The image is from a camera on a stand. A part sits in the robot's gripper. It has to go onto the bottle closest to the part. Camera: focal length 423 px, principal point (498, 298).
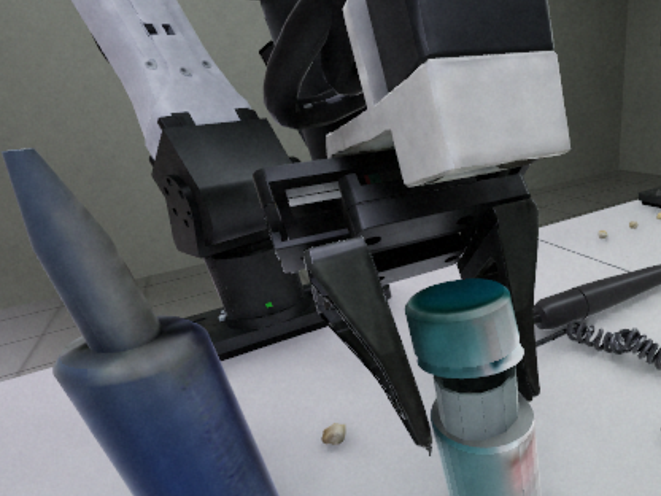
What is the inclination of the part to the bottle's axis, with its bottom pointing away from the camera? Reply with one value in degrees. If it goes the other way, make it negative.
-9
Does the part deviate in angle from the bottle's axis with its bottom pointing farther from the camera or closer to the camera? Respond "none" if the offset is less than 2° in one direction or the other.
Closer
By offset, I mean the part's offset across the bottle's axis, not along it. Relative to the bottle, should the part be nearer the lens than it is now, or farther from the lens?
Nearer
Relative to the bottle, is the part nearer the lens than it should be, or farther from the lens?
Farther
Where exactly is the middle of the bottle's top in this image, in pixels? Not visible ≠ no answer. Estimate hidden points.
(474, 369)
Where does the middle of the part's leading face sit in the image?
(469, 353)
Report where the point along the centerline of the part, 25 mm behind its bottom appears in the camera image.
(459, 290)
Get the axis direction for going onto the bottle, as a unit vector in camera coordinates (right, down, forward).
[0.07, 0.89, 0.44]
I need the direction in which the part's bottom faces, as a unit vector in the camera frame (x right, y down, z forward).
[0.13, 0.95, 0.30]
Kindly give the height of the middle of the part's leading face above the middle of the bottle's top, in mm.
4.2 mm
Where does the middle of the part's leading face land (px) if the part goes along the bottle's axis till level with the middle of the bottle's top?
(470, 362)
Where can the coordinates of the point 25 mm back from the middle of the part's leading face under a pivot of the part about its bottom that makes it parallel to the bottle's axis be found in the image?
(462, 293)
